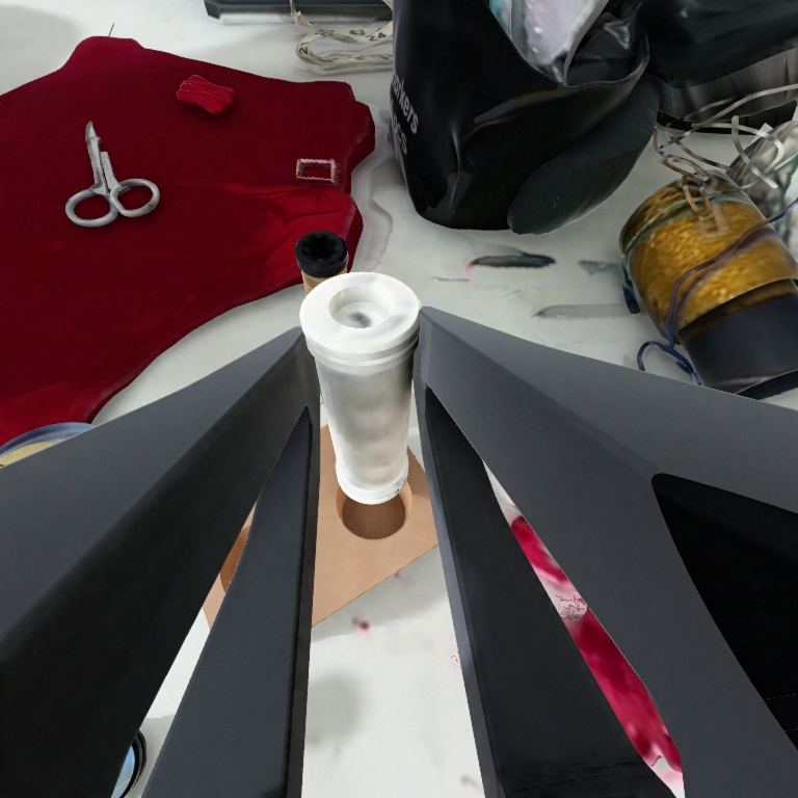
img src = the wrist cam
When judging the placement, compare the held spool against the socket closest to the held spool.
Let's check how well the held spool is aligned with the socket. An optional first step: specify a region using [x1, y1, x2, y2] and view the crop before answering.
[180, 270, 570, 660]
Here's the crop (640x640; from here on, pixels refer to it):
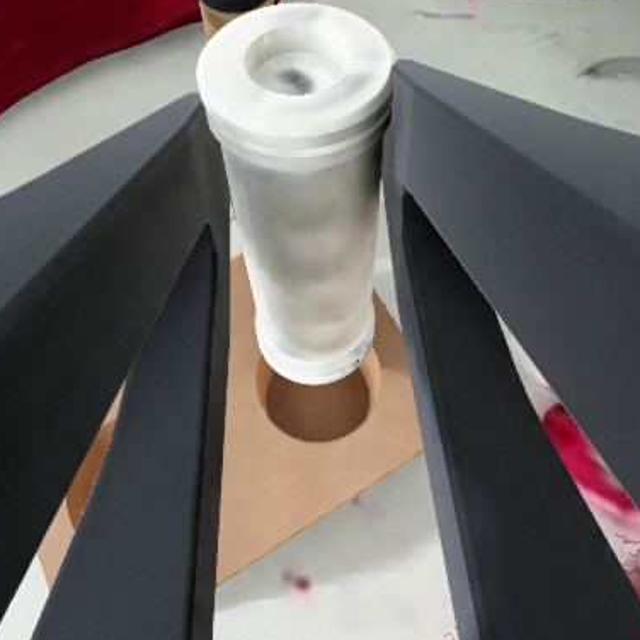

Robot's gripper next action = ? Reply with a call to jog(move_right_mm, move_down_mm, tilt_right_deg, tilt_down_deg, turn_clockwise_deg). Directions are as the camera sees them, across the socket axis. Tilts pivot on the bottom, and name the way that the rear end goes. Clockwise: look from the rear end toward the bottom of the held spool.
jog(0.7, 5.1, 2, 12, 0)

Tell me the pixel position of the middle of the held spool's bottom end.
(316, 330)

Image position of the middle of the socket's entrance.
(318, 376)

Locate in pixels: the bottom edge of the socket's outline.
(317, 442)

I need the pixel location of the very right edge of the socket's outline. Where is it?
(381, 377)

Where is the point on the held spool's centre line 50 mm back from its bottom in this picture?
(301, 111)

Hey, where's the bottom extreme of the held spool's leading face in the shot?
(314, 386)

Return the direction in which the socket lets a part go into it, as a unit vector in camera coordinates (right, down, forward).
[-0.07, 0.43, 0.90]

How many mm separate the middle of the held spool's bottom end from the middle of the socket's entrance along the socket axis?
Hard to tell when looking along the axis: roughly 6 to 19 mm. A look from the side would help.

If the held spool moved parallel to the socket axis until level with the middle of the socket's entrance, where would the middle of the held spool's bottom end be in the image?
(316, 348)

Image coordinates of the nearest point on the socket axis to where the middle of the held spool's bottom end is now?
(319, 361)

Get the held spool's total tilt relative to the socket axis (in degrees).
12°
